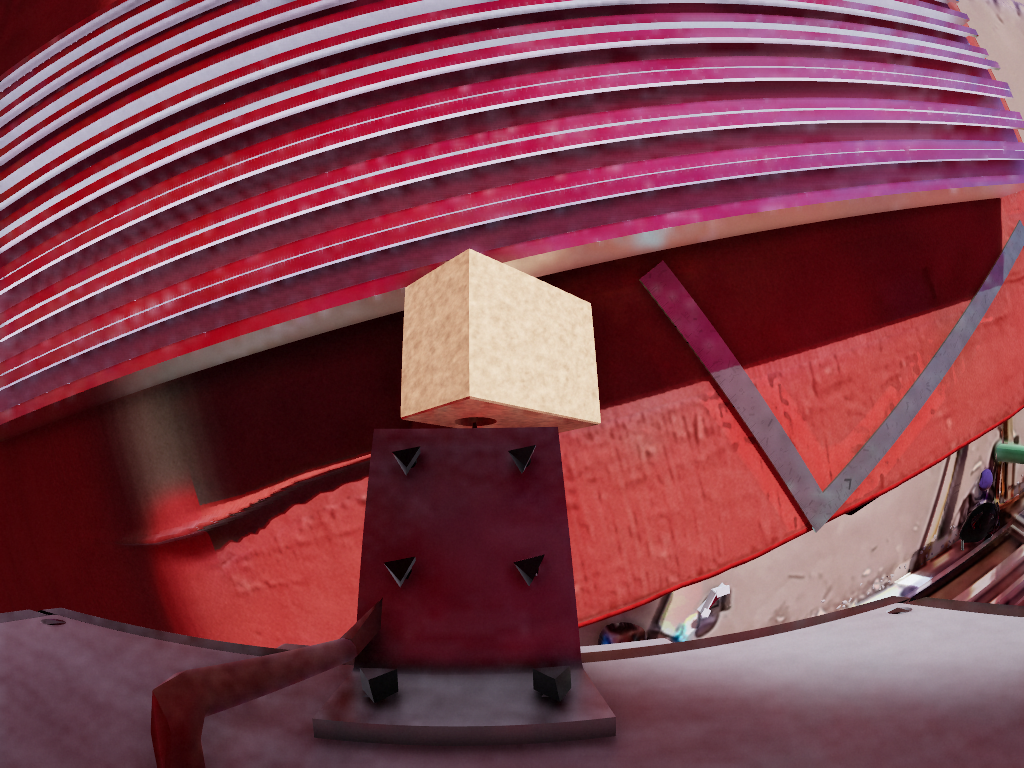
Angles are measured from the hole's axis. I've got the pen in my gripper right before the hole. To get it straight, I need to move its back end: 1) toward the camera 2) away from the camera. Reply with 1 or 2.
2

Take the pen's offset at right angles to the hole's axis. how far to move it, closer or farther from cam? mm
farther, 6.0 mm
